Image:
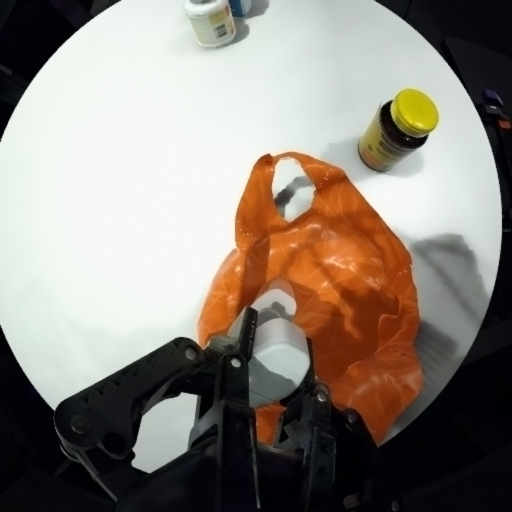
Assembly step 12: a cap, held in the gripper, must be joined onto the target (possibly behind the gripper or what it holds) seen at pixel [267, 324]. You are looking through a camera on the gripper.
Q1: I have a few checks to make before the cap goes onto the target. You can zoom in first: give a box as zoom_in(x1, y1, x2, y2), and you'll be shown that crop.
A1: zoom_in(190, 280, 330, 420)
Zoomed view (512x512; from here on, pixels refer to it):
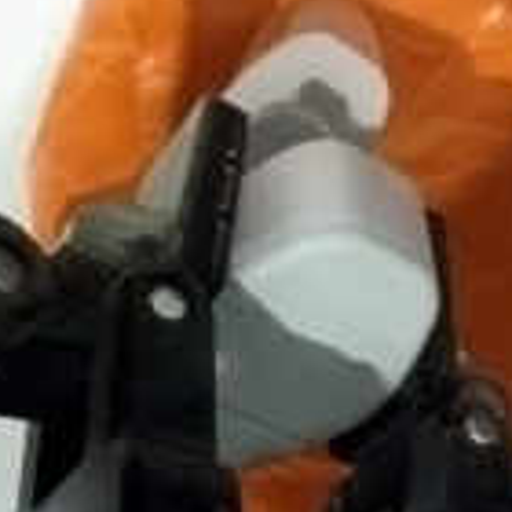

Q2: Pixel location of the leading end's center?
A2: x=285, y=266

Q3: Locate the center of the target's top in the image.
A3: x=283, y=162

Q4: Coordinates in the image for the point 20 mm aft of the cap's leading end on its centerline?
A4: x=283, y=364

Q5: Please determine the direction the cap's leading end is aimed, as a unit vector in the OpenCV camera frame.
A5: [0.05, -0.32, 0.94]

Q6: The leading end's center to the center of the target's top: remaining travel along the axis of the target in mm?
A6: 37 mm

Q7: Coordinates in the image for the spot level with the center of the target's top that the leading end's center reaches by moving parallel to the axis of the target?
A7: x=294, y=191

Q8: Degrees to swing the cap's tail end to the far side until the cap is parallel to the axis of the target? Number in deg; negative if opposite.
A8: -18

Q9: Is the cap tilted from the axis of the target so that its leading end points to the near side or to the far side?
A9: near side

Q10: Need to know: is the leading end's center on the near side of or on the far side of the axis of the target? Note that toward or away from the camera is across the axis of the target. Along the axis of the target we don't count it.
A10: far side

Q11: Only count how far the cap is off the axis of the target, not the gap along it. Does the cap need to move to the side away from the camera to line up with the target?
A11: No

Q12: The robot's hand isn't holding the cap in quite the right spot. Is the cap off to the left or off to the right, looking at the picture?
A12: It's off to the right.

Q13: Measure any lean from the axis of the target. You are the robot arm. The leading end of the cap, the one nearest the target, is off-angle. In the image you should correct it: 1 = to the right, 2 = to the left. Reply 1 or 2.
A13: 1

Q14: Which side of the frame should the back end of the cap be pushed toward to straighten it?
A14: Left
